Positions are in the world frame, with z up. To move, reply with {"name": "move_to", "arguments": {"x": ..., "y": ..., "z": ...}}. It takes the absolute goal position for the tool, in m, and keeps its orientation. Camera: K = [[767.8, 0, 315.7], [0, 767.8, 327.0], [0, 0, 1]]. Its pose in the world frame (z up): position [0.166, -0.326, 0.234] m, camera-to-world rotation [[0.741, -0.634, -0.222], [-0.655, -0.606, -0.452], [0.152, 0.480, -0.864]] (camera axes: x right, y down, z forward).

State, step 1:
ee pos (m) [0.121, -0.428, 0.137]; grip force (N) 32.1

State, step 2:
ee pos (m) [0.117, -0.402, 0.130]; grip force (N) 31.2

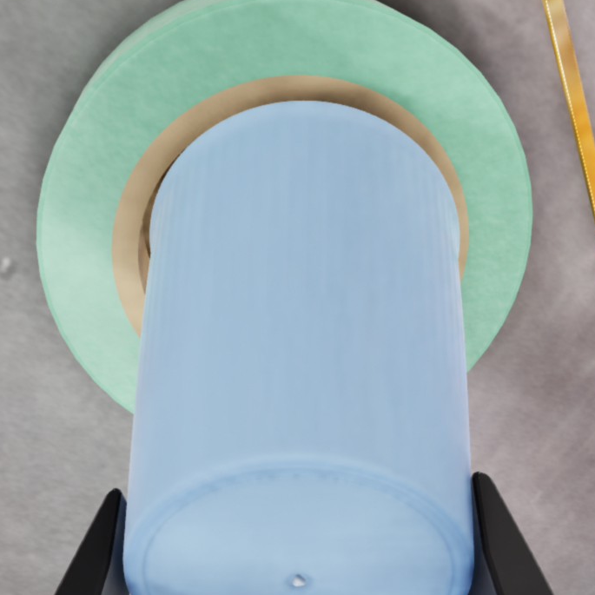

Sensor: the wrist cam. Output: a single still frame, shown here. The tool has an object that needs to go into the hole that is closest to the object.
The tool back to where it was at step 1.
{"name": "move_to", "arguments": {"x": 0.121, "y": -0.428, "z": 0.137}}
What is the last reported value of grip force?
31.2 N
